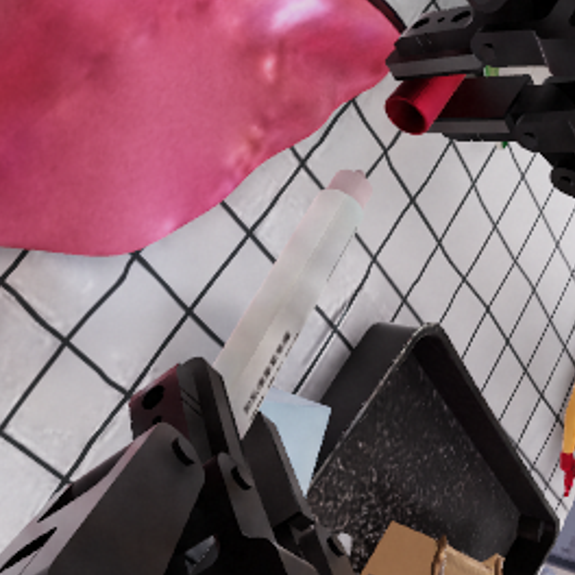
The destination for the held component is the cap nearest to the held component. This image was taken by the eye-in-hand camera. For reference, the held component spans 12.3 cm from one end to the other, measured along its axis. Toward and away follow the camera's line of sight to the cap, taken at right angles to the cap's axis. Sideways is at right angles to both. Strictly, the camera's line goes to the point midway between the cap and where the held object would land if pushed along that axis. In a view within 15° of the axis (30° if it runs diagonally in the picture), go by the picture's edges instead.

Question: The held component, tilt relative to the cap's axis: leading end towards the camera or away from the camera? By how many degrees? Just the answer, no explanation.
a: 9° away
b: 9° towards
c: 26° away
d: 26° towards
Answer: a
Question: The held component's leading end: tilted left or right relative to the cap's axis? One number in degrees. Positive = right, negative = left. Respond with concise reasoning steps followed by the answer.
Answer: Leading end at (361, 171)
50 mm back along its center line: (286, 299)
If it were straight, that would be at (263, 296)
The difference has a component of 20.1 px right
At about 3.75 px/mm, that's 20.1 / 3.75 = 5.4 mm
Its rear end leans asin(5.4 / 50) = 6° that way, so its leading end points left
=> -6
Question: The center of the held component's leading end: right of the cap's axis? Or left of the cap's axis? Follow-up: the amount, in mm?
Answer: Left, 0.2 mm
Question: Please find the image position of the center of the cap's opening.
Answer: (405, 116)
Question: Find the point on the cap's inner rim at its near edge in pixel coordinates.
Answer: (413, 106)
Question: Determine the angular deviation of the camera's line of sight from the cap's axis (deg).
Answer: 54°
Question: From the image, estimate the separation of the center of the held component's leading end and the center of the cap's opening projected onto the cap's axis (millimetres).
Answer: 24.1 mm
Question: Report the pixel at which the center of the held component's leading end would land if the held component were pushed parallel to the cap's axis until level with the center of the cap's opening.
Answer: (401, 120)
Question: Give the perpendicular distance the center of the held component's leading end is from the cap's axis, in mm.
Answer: 2.9 mm
